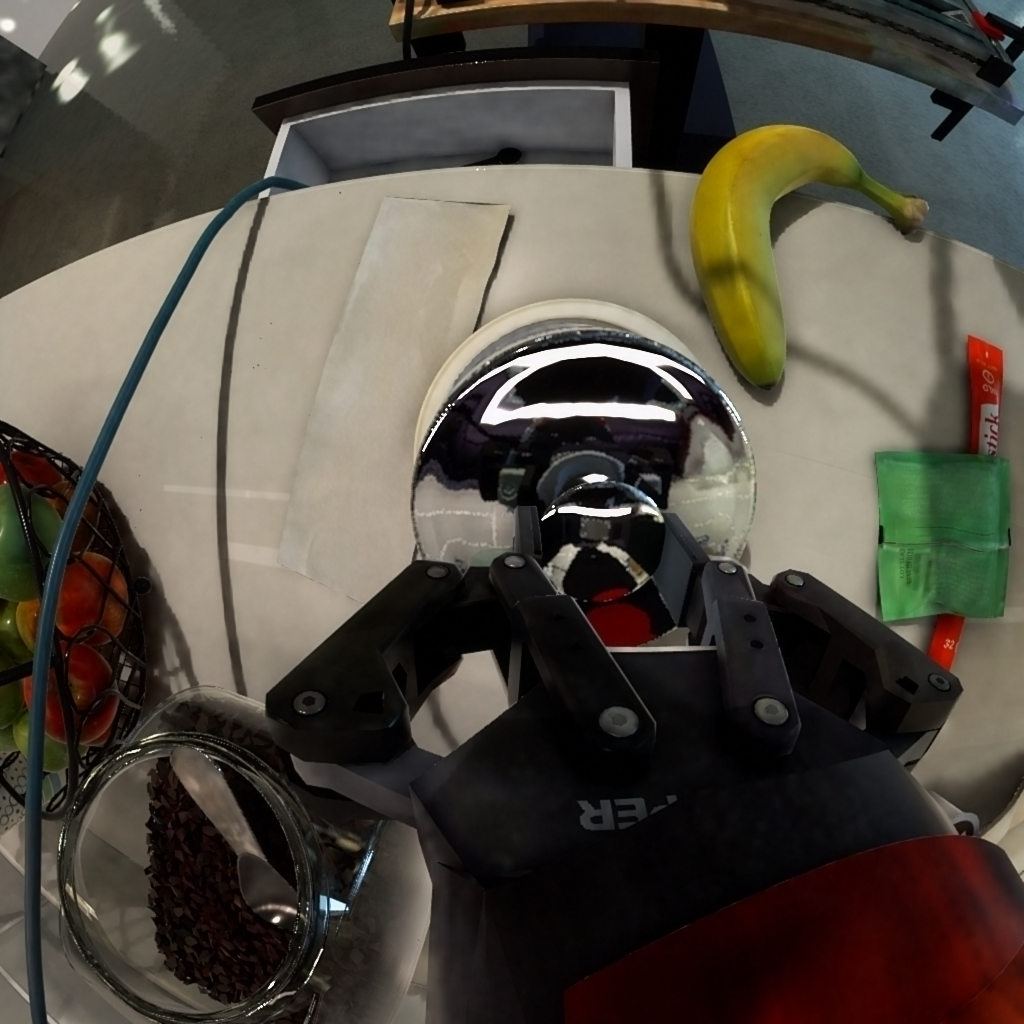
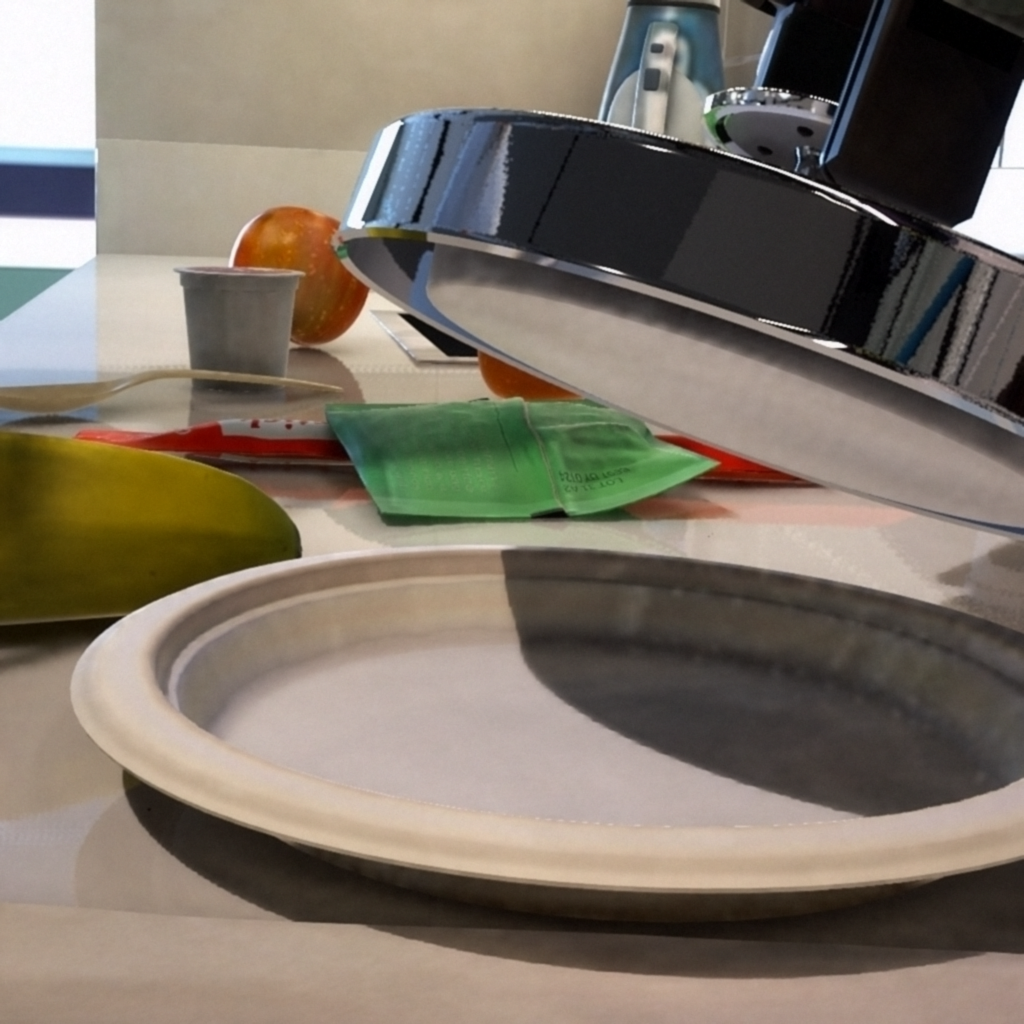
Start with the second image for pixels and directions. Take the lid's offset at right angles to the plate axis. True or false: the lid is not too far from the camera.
False

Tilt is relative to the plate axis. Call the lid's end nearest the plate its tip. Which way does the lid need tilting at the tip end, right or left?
Right

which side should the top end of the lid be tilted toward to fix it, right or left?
left

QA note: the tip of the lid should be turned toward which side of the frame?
Right

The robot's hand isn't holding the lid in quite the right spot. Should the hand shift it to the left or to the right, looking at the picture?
It should shift it to the left.

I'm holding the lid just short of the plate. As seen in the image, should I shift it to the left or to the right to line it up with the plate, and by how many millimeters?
To the left, 17.6 mm

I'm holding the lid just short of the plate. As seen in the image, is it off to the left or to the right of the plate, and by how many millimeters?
To the right, 17.6 mm

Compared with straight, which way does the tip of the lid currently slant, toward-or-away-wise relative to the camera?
Toward the camera

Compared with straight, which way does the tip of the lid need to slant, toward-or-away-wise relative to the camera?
Away from the camera

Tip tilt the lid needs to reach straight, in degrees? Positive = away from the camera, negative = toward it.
+15°
